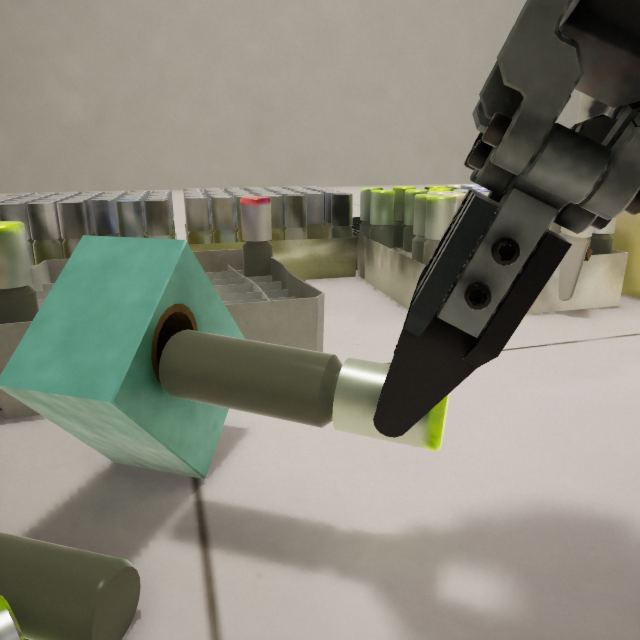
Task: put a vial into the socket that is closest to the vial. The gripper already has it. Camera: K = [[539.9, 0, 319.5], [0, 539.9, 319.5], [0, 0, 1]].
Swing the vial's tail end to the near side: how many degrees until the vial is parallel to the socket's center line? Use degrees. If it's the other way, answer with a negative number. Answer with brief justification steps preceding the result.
If it were straight, the vial would be seen about 59° from end-on
It's seen about 60° from end-on
Its tail end leans 60 - 59 = 1° to the far side, so its leading end points to the near side
Final answer: 1

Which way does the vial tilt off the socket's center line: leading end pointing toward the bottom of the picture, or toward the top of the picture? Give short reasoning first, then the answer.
Leading end at (176, 362)
50 mm back along its center line: (340, 393)
If it were straight, that would be at (341, 381)
The difference has a component of 11.4 px toward the bottom of the picture
At about 3.78 px/mm, that's 11.4 / 3.78 = 3.0 mm
Its tail end leans asin(3.0 / 50) = 3° that way, so its leading end points toward the top of the picture
Final answer: Up

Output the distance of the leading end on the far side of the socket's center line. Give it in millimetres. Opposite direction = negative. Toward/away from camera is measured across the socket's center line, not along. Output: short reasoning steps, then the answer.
Leading end at (176, 362), socket at (176, 345)
Gap along the axis ≈ 2.2 mm
Pushed straight in, it lands at (169, 361)
Its miss has a component of 4.8 px to the near side
Scale that way ≈ 1.82 px/mm
Offset = 4.8 / 1.82 = 2.6 mm
Final answer: -2.6

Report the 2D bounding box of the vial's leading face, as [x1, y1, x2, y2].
[156, 329, 193, 394]

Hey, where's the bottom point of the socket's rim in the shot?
(171, 380)

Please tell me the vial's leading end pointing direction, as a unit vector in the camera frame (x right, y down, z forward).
[-0.95, -0.14, 0.28]

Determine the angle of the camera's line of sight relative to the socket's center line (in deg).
59

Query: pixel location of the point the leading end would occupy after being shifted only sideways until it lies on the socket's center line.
(183, 346)
